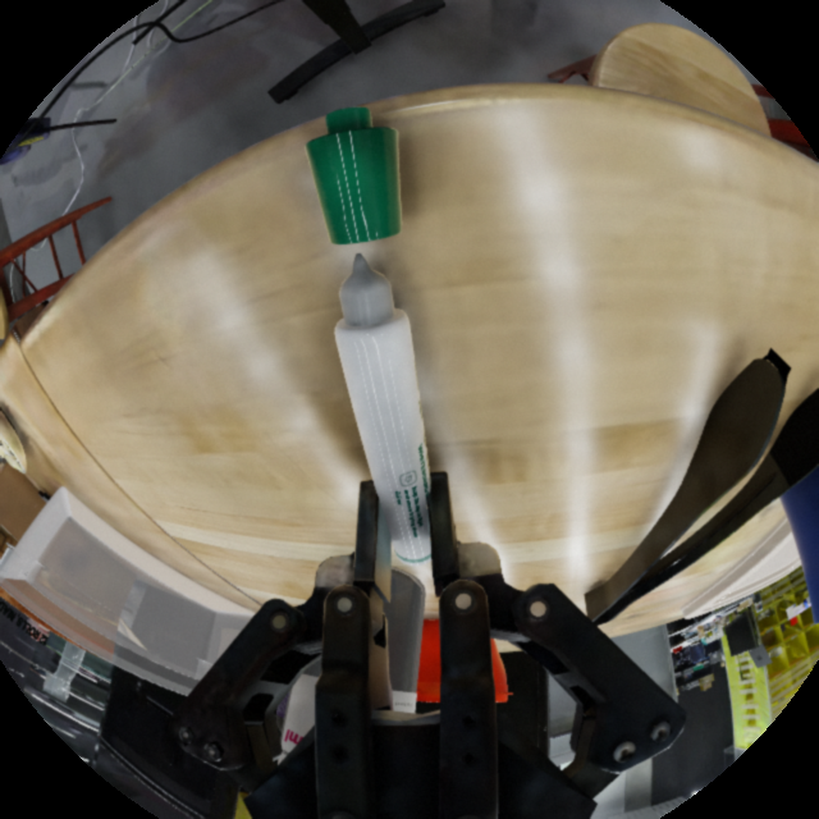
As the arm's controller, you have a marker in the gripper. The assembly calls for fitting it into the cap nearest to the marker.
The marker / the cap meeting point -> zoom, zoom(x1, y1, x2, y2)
zoom(220, 160, 490, 430)
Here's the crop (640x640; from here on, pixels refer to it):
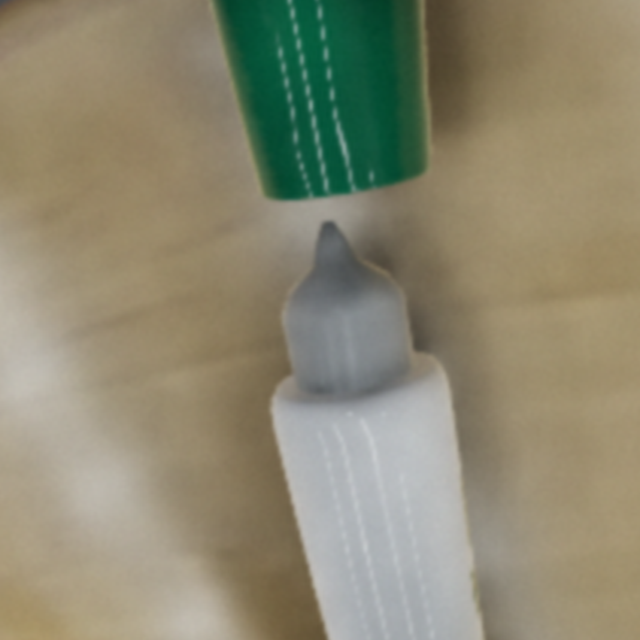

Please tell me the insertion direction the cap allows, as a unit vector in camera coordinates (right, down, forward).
[-0.11, -0.76, -0.64]

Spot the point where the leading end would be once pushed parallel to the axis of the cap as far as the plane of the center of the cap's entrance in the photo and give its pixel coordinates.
[320, 181]

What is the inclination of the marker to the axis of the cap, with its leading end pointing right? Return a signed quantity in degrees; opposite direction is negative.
0

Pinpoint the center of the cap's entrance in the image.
[346, 180]

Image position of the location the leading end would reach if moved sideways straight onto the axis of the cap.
[352, 221]

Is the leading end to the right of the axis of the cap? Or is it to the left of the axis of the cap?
left

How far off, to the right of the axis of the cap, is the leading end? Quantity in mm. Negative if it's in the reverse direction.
-2

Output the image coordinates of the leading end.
[327, 221]

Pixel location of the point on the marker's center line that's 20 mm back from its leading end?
[363, 419]

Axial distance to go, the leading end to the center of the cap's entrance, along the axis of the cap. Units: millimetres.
4 mm

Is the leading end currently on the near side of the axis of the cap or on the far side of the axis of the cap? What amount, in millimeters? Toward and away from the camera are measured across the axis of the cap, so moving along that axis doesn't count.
2 mm to the far side

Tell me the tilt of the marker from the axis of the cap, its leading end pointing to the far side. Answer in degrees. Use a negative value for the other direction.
7

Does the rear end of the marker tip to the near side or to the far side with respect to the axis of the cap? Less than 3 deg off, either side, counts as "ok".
near side

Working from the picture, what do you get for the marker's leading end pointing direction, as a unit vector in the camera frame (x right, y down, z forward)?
[-0.13, -0.83, -0.54]
